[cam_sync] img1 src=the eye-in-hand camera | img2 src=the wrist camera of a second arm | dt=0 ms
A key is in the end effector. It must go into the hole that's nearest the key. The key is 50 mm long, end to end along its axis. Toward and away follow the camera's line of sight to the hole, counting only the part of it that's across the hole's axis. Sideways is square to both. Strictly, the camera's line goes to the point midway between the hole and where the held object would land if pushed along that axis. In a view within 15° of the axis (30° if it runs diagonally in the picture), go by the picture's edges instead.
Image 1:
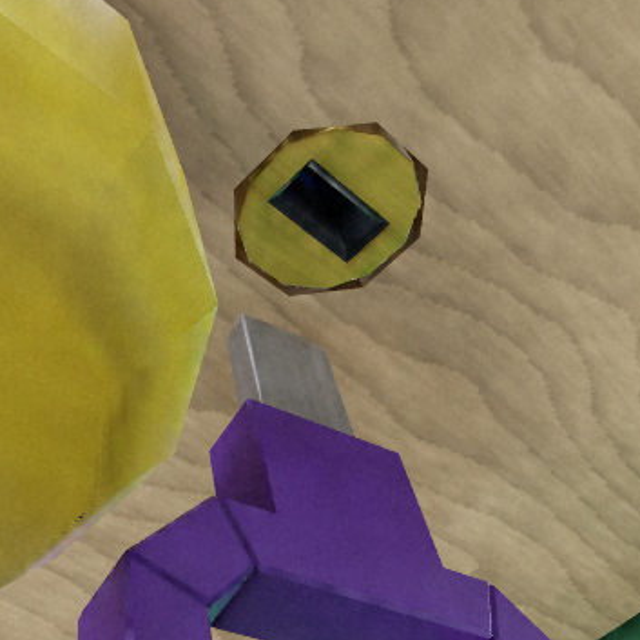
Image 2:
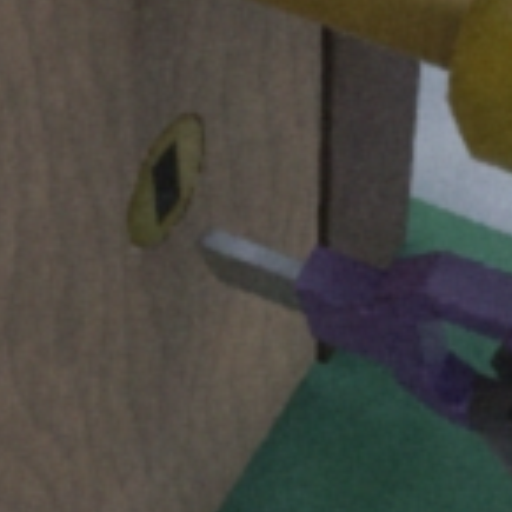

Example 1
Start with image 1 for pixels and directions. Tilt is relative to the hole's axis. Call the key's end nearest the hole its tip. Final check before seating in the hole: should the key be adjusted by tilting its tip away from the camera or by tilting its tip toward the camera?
It should be adjusted by tilting its tip 4° toward the camera.
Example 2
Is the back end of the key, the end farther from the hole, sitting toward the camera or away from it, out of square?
Toward the camera
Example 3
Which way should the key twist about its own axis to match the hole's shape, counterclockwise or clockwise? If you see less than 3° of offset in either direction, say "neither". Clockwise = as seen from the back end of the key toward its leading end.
clockwise
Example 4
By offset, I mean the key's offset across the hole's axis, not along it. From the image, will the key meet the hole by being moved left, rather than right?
No
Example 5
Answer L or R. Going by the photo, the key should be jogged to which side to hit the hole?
R
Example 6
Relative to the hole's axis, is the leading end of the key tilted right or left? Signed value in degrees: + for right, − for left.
2
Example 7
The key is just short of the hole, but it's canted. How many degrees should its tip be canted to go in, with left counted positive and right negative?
+2°
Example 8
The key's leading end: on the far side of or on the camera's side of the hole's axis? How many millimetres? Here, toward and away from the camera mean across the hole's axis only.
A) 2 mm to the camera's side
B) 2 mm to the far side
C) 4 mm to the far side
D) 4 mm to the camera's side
B
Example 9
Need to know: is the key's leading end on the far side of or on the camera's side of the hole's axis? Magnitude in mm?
2 mm to the far side
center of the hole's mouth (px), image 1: [329, 213]
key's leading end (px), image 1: [272, 331]
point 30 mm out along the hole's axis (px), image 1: [440, 439]
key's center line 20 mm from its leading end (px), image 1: [318, 498]
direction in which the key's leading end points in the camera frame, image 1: [-0.12, -0.53, 0.84]
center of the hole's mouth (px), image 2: [166, 183]
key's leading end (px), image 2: [203, 250]
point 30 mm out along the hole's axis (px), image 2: [375, 271]
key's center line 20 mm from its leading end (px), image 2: [348, 305]
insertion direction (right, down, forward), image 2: [-0.88, -0.38, 0.30]
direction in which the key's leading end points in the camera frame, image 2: [-0.88, -0.33, 0.35]
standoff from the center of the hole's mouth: 11 mm
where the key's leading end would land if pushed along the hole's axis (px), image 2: [128, 218]
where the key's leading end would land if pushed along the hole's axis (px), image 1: [248, 262]
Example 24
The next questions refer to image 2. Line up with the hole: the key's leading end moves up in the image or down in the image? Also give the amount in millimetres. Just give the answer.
6 mm up
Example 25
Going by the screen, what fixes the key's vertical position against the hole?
Bring it higher
